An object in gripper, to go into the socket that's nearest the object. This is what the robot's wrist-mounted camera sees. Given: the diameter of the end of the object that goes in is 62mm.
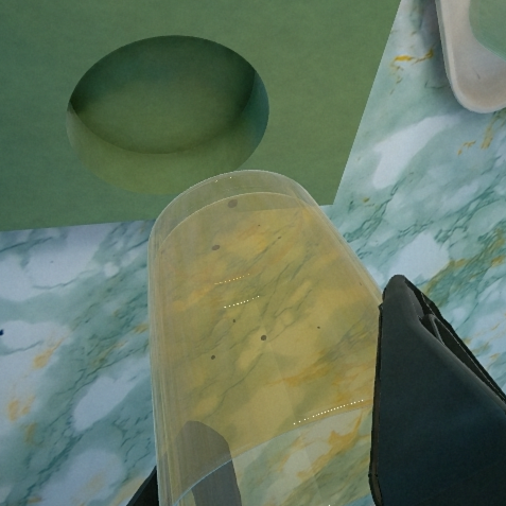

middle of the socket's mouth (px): (171, 124)
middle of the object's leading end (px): (231, 229)
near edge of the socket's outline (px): (149, 37)
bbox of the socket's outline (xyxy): [66, 35, 268, 194]
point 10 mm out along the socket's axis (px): (175, 144)
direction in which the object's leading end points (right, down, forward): [-0.29, -0.68, 0.67]
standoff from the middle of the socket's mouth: 28 mm
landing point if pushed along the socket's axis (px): (216, 169)
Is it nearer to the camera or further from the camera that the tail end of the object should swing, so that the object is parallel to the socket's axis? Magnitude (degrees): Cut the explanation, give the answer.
0°
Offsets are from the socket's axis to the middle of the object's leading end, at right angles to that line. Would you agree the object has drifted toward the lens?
No
